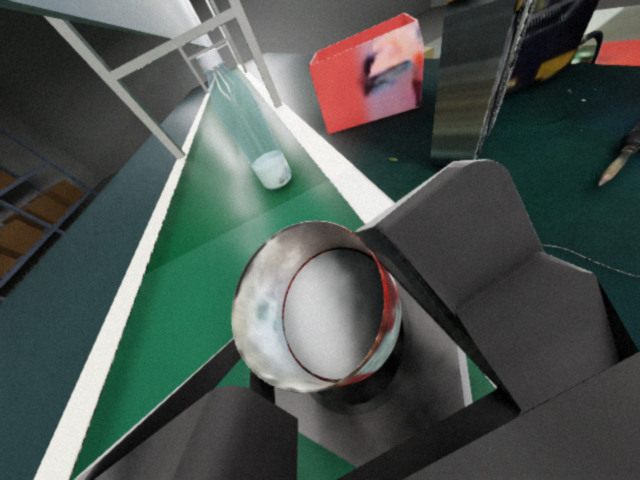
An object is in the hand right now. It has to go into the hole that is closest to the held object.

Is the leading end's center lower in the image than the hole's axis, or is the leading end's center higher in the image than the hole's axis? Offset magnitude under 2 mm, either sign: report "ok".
Higher
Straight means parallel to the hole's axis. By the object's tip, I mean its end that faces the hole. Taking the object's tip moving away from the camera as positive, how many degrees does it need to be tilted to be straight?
-7°
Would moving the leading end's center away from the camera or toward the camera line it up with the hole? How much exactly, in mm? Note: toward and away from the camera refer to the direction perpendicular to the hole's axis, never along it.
1.1 mm away
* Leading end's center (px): (333, 305)
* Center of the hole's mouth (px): (340, 326)
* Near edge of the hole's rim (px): (402, 351)
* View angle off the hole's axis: 34°
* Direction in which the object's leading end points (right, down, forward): [0.52, 0.43, 0.74]
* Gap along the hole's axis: 16.2 mm
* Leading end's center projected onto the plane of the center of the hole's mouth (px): (346, 310)
